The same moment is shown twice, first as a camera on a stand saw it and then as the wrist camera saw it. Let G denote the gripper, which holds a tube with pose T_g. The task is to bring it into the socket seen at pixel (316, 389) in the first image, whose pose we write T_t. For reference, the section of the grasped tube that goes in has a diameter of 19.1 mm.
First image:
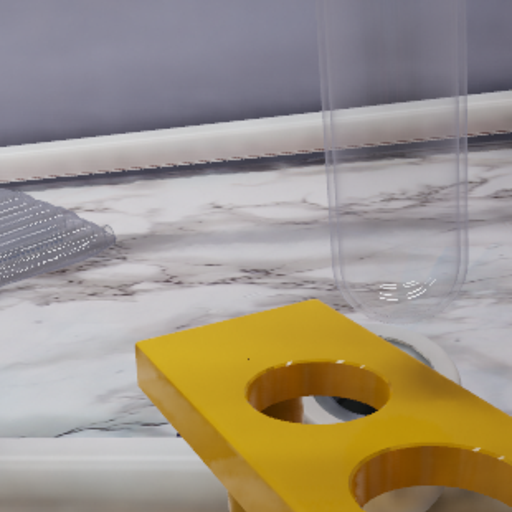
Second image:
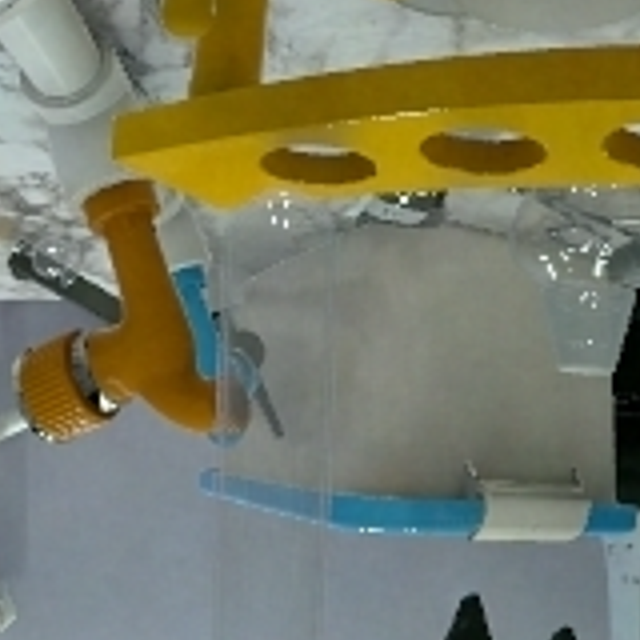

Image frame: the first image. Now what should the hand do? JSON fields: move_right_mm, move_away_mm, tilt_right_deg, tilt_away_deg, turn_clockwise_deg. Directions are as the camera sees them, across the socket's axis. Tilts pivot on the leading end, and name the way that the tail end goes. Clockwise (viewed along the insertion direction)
{"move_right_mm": -13.0, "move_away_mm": -6.1, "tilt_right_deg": 1, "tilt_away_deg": 1, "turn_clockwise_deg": 0}
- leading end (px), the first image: (400, 318)
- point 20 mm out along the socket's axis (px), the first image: (310, 275)
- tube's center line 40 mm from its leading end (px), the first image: (391, 68)
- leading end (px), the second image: (283, 191)
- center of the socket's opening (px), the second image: (318, 166)
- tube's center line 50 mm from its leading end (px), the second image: (272, 483)
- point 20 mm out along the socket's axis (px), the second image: (312, 268)
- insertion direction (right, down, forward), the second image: [0.06, -0.99, -0.10]
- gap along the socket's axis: 9.5 mm
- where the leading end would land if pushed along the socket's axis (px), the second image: (286, 140)
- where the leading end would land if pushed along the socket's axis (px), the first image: (401, 372)
